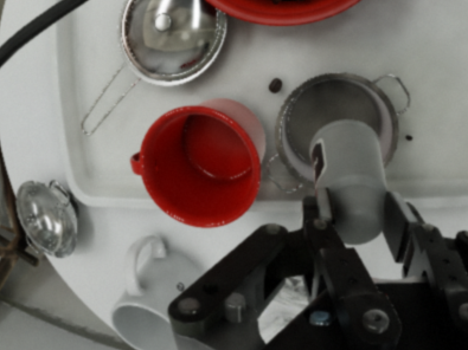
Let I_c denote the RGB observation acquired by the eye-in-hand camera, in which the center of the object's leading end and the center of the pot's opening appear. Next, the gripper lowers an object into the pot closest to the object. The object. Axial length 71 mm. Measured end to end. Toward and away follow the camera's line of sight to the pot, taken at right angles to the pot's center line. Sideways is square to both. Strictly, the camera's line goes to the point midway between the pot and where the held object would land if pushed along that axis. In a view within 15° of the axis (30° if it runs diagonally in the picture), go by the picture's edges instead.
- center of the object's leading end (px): (344, 149)
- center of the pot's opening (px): (337, 135)
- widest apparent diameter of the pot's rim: 114 px
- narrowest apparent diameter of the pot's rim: 110 px
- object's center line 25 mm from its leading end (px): (348, 173)
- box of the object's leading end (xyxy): [309, 119, 379, 176]
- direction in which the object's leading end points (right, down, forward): [-0.01, -0.61, 0.80]
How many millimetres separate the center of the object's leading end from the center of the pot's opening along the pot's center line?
Can't tell exactly from this far: roughly 20 to 47 mm. A closer look would settle it.
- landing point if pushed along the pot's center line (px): (338, 135)
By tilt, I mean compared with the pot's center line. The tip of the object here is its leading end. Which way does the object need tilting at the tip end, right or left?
Left
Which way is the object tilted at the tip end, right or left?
Right
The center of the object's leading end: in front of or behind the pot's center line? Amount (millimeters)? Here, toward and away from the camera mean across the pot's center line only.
0 mm
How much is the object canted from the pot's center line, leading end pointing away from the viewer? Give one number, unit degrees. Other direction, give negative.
-17
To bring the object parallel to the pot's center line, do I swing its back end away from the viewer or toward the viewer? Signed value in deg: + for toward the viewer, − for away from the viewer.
17
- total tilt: 19°
